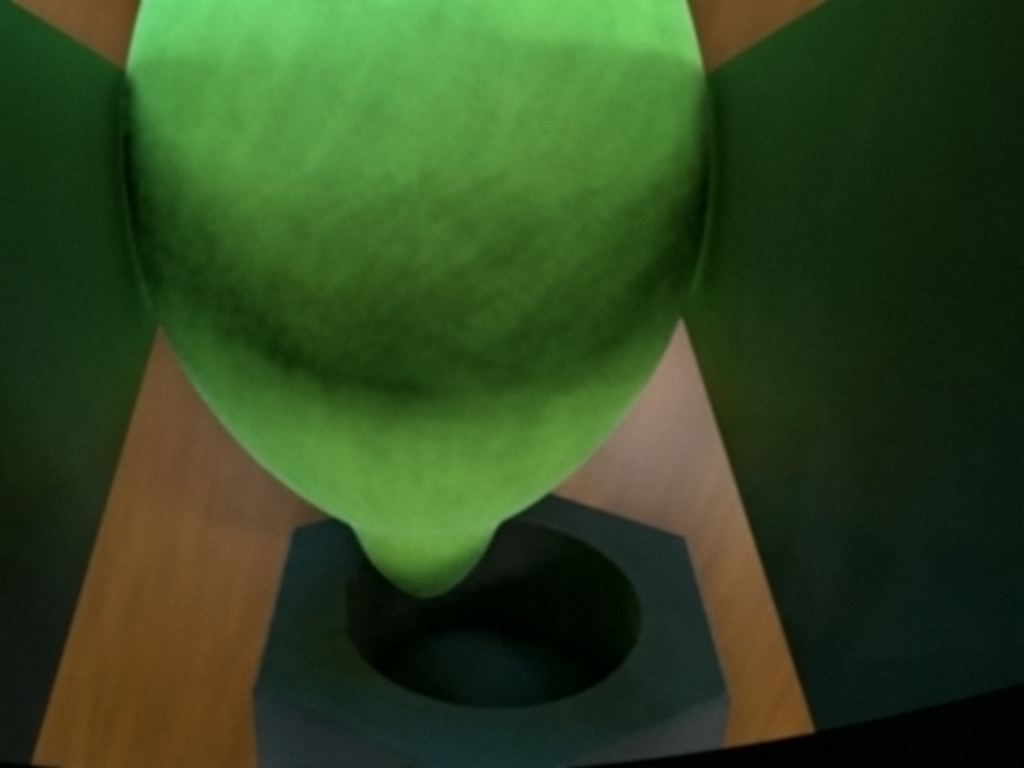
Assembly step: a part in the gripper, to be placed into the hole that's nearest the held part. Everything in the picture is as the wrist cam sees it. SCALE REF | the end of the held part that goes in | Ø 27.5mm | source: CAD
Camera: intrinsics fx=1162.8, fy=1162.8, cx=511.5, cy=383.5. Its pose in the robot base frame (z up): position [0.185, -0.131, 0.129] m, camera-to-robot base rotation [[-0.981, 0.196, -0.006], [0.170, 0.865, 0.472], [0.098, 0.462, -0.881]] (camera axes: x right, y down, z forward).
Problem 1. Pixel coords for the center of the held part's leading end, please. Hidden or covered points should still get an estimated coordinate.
[426, 593]

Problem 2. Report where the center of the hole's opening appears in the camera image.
[492, 603]

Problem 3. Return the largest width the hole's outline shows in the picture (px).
300

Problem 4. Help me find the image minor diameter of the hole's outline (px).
188

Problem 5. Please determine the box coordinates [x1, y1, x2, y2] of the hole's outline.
[342, 519, 641, 708]

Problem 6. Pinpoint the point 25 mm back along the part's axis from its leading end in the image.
[422, 336]

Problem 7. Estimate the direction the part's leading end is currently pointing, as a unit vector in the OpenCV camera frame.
[-0.01, 0.95, 0.32]

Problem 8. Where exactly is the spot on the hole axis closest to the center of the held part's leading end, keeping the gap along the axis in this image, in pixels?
[493, 590]

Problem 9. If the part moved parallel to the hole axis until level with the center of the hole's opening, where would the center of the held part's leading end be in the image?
[426, 605]

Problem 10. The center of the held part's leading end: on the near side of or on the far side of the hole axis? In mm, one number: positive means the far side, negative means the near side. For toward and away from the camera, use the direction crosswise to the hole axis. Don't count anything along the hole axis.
-1

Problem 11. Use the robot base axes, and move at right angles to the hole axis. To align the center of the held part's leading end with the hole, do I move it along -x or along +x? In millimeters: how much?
6 mm -x

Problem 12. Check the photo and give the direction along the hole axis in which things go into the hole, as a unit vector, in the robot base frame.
[0.22, 0.98, 0.00]

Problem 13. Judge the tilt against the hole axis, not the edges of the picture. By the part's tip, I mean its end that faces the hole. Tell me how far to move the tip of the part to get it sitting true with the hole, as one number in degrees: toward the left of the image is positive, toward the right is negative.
1.9°

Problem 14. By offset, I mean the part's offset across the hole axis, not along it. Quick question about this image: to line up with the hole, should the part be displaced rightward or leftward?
It should be displaced rightward.

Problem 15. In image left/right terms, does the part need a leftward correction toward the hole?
No

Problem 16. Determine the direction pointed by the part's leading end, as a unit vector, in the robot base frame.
[0.19, 0.97, 0.16]

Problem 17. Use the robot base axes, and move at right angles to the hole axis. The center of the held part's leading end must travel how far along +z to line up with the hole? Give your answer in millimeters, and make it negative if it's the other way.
0

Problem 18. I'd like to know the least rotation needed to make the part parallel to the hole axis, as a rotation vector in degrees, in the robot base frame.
[-9, 2, -1]

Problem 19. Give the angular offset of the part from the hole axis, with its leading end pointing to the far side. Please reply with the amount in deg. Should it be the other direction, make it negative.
-8.9

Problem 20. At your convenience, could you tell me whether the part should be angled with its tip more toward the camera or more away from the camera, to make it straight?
Away

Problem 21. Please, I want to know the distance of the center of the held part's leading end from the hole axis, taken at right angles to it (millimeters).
6
